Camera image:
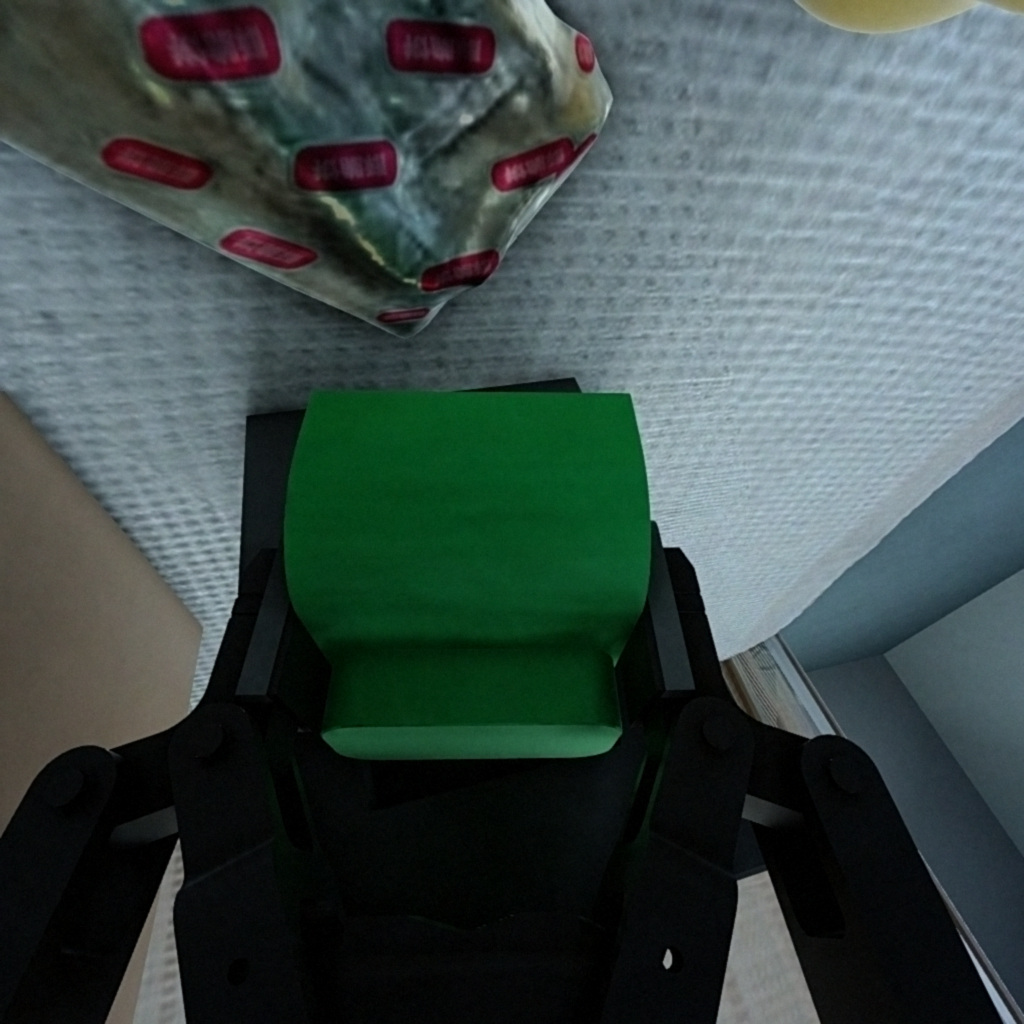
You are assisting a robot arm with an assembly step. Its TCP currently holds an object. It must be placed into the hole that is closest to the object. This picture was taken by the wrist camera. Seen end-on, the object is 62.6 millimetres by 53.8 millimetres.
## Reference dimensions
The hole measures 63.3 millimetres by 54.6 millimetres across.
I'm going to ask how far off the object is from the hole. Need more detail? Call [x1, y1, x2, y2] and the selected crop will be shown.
[290, 440, 750, 900]
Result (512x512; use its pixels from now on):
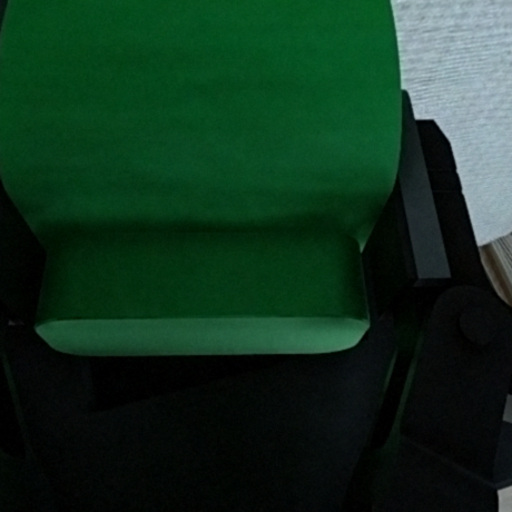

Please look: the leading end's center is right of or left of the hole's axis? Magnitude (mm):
0 mm

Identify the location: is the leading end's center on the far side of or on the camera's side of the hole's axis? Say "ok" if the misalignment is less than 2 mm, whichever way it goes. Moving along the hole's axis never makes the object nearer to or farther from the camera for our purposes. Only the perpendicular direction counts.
Far side

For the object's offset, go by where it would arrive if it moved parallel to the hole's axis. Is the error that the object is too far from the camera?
Yes

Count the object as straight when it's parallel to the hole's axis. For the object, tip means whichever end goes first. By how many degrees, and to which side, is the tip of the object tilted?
2° to the right

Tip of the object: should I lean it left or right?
Left.

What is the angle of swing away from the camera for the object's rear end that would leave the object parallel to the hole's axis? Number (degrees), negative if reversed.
1

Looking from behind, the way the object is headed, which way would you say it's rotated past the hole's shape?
Clockwise.

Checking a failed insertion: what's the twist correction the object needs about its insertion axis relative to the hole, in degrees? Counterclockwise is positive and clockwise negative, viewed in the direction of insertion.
13°
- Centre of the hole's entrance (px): (208, 252)
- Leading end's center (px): (209, 231)
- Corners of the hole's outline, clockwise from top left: (63, 178), (300, 133), (373, 337), (83, 415)
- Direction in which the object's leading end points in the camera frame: [-0.03, 0.59, 0.81]
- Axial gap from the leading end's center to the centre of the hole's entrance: 5 mm
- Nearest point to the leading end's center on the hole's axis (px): (208, 244)
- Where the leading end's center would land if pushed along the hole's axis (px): (208, 240)
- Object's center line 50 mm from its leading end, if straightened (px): (213, 111)
